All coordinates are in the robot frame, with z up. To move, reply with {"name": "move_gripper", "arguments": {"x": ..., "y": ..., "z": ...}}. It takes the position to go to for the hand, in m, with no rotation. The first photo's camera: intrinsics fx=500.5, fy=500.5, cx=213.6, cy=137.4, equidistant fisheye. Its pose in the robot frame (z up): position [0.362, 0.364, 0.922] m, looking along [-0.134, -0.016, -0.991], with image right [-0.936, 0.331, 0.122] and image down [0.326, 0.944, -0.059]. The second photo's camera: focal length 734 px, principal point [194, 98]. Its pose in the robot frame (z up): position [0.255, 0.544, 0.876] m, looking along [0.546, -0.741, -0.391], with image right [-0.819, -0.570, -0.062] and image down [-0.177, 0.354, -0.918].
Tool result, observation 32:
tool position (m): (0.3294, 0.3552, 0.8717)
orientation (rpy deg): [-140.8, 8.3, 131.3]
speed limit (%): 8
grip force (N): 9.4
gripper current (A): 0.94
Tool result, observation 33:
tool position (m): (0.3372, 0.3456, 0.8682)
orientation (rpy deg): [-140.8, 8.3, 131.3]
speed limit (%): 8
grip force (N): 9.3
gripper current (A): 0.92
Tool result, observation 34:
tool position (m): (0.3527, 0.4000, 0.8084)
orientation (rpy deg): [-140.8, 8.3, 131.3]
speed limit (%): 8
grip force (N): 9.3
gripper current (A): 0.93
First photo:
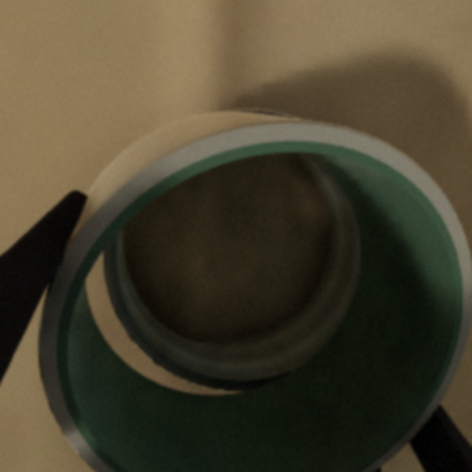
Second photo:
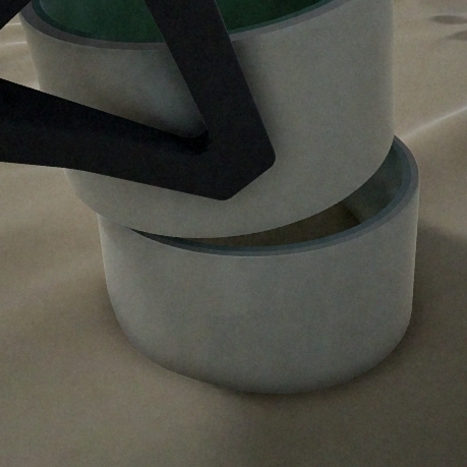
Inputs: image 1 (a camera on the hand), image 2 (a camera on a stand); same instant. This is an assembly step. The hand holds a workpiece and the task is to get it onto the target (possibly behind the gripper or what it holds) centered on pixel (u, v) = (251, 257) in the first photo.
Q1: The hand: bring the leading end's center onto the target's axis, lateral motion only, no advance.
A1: {"name": "move_gripper", "arguments": {"x": 0.3446, "y": 0.3995, "z": 0.8084}}
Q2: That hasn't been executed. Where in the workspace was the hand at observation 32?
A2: (0.3294, 0.3552, 0.8717)
